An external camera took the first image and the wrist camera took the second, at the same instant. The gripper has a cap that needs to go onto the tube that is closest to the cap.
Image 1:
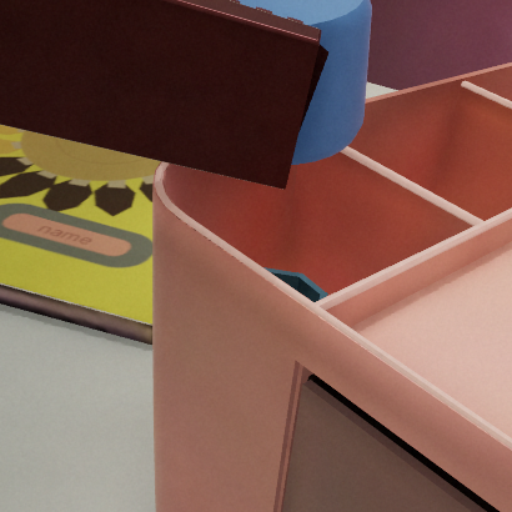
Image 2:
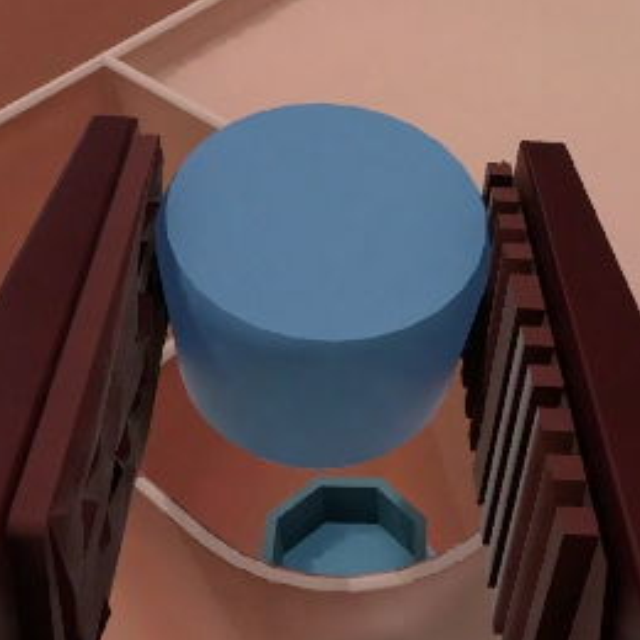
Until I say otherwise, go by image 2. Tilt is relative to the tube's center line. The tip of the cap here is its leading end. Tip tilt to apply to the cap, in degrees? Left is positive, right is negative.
-6°
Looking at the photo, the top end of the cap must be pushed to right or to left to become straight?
left
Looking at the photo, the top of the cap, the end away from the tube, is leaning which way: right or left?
right
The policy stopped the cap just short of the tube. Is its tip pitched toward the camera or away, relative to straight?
Its tip is pitched away from the camera.
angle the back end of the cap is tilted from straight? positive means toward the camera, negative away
+8°
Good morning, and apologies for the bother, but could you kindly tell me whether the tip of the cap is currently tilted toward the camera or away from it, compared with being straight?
Away
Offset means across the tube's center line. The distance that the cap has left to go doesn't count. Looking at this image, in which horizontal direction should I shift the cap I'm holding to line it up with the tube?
To the right.
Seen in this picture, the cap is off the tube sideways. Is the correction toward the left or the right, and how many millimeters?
Toward the right, 1 mm
